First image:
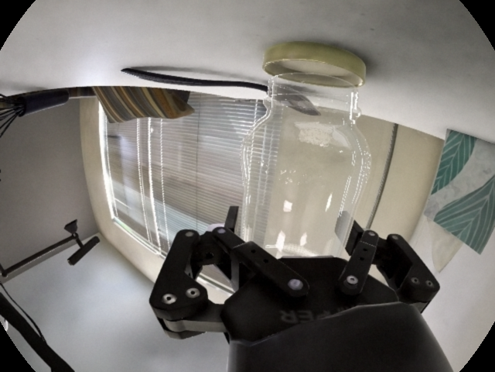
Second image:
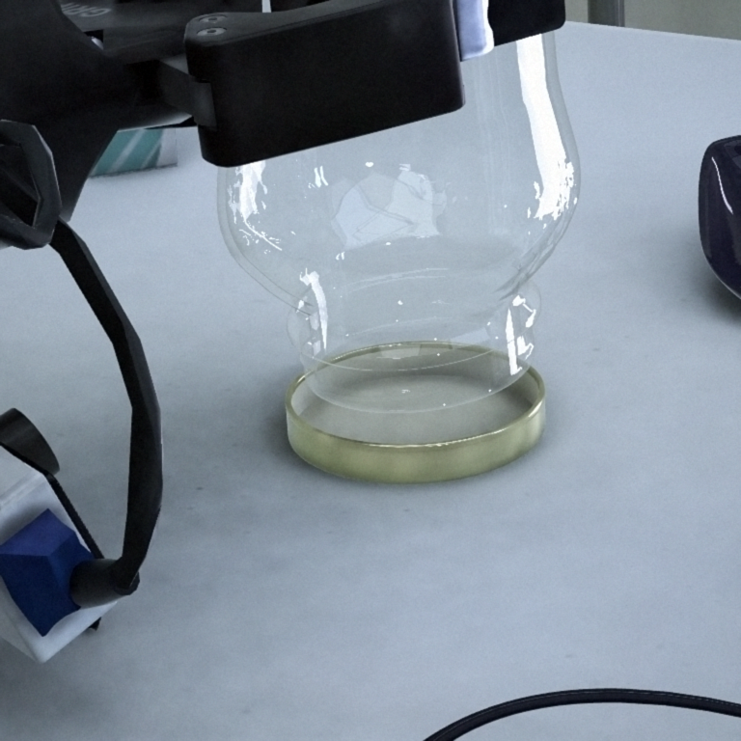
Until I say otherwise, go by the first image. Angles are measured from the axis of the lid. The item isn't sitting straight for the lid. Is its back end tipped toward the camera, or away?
Toward
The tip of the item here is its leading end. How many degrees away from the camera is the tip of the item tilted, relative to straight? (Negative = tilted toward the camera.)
3°
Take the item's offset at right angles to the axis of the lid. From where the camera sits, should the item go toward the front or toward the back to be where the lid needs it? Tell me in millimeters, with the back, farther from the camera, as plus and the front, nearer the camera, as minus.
-3 mm
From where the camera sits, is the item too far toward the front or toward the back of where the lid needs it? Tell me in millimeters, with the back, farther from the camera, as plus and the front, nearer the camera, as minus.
+3 mm
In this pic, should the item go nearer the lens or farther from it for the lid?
Nearer
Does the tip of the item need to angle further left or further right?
Further right
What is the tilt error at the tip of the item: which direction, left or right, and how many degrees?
Left, 2°
